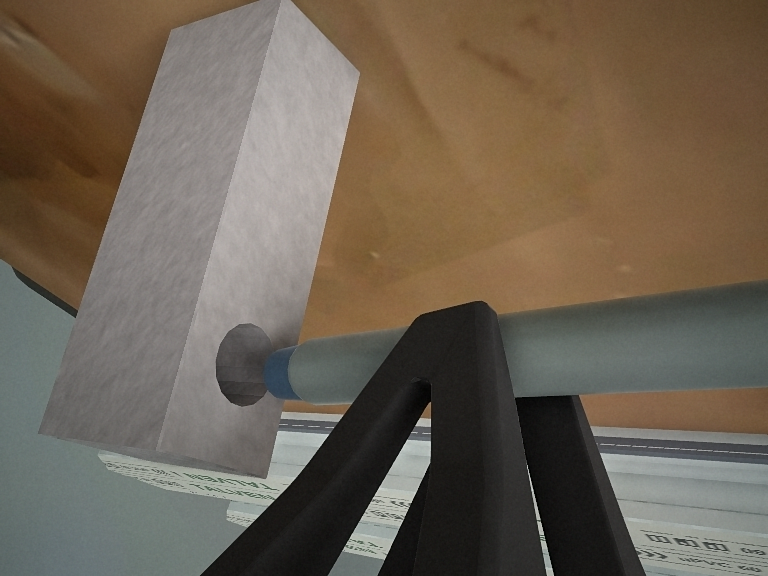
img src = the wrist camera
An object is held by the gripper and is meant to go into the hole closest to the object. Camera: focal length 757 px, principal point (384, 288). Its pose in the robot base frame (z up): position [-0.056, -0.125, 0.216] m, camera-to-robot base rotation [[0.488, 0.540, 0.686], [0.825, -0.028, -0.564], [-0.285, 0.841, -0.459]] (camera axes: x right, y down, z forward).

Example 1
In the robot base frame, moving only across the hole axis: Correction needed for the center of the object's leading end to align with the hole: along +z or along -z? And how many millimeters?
-z, 1 mm
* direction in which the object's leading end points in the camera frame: [-0.70, 0.13, 0.70]
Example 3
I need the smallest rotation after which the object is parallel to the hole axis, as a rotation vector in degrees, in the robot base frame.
[-1, 0, -12]
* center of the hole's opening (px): (246, 364)
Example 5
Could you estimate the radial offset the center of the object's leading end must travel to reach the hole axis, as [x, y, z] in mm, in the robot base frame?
[-2.8, 0.0, -0.5]
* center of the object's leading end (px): (284, 374)
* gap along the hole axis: 9 mm
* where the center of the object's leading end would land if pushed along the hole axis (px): (253, 372)
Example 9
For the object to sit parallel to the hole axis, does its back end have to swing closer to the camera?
no
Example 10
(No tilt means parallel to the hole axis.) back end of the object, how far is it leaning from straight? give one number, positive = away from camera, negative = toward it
-11.2°
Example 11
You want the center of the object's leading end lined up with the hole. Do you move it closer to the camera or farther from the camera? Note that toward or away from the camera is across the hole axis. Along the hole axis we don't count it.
closer
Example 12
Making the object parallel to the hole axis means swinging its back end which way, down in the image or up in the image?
down
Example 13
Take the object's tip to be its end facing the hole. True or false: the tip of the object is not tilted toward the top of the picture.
True
